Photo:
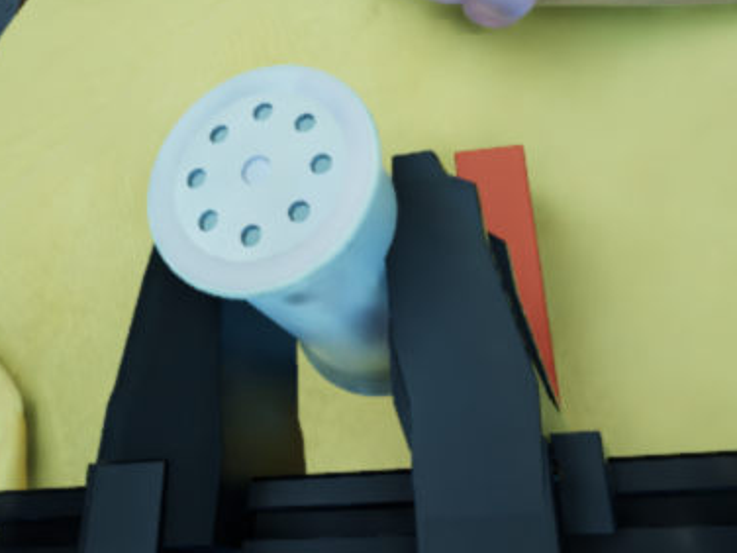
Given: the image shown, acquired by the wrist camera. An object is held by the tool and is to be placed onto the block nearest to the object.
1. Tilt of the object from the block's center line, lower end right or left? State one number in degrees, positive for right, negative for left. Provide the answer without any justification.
7
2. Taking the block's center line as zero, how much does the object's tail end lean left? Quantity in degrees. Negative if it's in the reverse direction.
7
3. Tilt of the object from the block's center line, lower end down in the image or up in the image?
down
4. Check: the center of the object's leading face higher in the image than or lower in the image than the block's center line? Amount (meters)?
higher, 0.011 m
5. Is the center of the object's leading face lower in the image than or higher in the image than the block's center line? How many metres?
higher, 0.011 m
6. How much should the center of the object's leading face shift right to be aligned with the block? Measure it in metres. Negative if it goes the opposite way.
0.020
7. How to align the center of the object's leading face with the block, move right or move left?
right
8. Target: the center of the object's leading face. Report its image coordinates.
(382,301)
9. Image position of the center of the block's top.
(517,382)
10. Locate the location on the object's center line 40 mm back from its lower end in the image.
(288,203)
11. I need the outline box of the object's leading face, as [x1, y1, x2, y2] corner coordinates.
[296, 214, 474, 398]
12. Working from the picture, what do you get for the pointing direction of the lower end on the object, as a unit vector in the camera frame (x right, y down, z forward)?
[0.35, 0.50, 0.79]
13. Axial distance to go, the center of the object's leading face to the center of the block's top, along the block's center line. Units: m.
Unclear when looking along the axis: roughly 0.020 to 0.038 m. A look from the side would help.
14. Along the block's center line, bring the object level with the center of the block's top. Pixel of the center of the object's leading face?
(403,321)
